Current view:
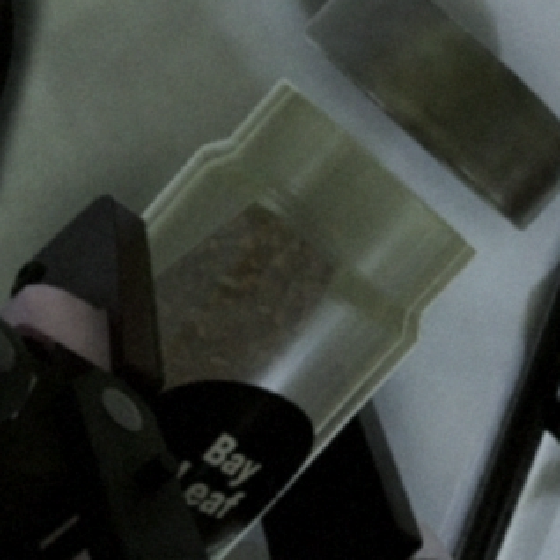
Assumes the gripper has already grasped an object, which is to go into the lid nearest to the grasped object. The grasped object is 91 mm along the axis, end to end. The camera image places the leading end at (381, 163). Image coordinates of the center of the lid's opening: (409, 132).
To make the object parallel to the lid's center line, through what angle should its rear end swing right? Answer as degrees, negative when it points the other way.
-0.9
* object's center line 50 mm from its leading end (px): (157, 414)
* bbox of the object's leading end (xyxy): [282, 77, 480, 252]
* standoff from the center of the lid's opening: 6 mm
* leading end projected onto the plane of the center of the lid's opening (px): (410, 132)
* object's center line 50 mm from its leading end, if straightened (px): (154, 410)
